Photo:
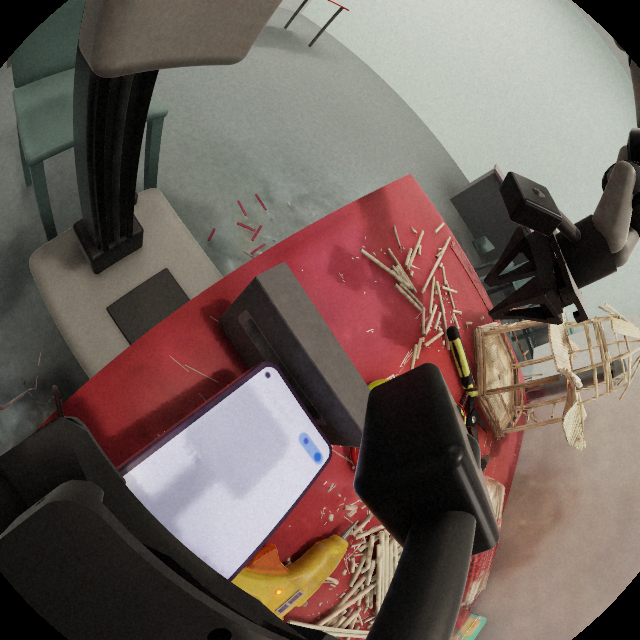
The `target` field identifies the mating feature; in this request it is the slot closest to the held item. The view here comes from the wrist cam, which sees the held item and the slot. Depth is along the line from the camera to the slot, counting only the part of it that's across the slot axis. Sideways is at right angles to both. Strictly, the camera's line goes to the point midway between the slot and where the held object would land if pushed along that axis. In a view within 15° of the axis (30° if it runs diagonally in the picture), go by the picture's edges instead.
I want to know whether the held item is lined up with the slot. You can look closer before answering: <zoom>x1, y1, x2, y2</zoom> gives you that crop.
<zoom>150, 240, 450, 540</zoom>
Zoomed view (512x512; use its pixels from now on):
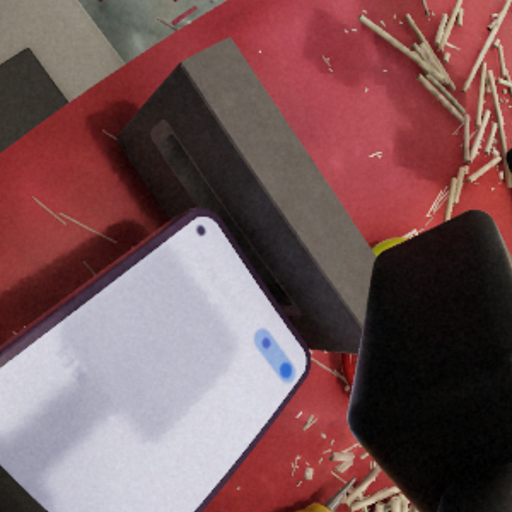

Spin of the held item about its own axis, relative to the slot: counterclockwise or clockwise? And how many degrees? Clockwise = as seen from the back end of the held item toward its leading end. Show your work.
Across its leading end, its midline runs from (205, 212) to (301, 352)
Matched to the slot, that would run from (204, 212) to (302, 352)
So it's rolled about 1° clockwise
Final answer: Clockwise, 1 degree

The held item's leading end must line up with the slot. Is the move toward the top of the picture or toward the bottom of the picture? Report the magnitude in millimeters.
Up, 24.6 mm

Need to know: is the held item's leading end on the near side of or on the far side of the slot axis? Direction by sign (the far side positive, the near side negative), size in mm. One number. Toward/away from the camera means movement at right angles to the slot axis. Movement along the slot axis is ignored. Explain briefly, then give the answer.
Leading end at (255, 287), slot at (224, 225)
Gap along the axis ≈ 7.5 mm
Pushed straight in, it lands at (268, 274)
Its miss has a component of 0.2 px to the near side
Scale that way ≈ 1.14 px/mm
Offset = 0.2 / 1.14 = 0.2 mm
Final answer: -0.2

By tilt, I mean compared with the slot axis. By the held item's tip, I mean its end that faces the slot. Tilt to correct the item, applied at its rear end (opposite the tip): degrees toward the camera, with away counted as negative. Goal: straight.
-12°

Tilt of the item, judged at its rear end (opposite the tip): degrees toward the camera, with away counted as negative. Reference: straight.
12°

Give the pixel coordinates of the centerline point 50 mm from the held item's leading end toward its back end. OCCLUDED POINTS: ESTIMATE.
(165, 379)

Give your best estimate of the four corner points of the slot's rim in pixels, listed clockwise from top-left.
(156, 145), (172, 132), (294, 305), (270, 305)

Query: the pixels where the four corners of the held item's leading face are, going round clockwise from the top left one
(195, 216), (216, 207), (314, 351), (289, 353)

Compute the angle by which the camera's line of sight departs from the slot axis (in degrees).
65 degrees

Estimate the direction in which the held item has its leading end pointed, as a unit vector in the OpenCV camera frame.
[0.51, -0.38, 0.77]

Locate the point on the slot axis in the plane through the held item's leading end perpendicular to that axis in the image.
(210, 237)

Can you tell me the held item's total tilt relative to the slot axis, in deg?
12 degrees
